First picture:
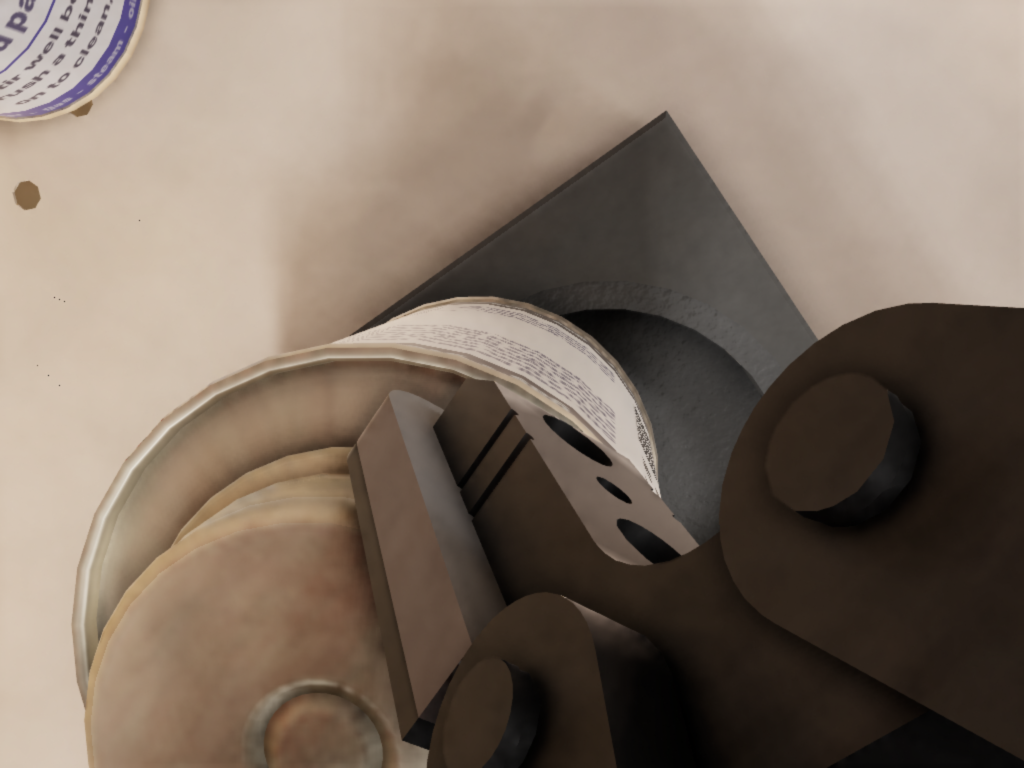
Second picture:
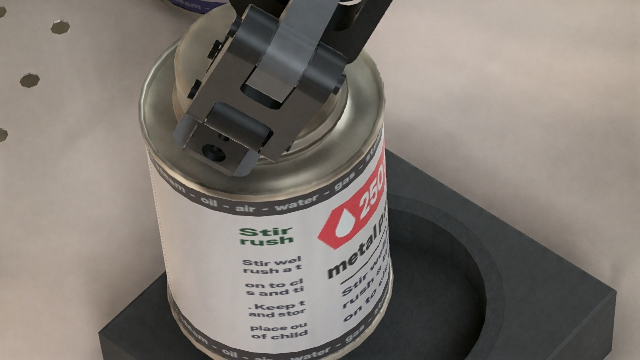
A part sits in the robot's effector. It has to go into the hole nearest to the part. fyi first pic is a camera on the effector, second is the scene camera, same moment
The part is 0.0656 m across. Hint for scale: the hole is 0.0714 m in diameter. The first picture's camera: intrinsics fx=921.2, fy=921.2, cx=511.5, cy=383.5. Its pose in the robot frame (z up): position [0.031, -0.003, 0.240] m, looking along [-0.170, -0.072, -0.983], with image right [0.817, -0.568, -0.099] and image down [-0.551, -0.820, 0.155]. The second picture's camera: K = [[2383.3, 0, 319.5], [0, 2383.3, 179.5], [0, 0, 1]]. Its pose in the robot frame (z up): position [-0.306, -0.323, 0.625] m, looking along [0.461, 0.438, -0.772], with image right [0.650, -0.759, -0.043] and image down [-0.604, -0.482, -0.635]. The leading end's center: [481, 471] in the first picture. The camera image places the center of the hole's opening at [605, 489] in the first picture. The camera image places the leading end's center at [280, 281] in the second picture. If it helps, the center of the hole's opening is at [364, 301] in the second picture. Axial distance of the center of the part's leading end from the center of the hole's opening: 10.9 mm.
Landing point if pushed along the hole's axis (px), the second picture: [282, 304]
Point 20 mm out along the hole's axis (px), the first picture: [606, 520]
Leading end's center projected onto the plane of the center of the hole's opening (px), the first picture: [488, 457]
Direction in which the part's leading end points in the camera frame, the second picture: [0.05, 0.64, 0.77]
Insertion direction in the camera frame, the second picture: [0.04, 0.63, 0.77]

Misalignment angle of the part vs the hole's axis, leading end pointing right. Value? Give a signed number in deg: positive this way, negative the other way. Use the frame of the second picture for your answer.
0

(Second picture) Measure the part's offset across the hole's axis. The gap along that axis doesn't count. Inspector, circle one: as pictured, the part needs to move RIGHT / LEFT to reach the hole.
Right

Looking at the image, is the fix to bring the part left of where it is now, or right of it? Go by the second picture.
The fix is to bring it right.
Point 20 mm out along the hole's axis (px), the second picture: [362, 259]
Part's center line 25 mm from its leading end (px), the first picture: [459, 509]
